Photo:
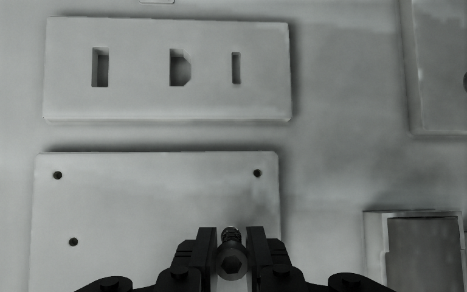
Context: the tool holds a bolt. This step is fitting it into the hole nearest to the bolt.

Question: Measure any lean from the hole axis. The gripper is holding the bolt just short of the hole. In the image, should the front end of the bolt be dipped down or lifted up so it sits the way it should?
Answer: down

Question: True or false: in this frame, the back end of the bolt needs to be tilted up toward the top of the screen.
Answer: True

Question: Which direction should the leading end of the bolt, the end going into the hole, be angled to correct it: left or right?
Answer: left
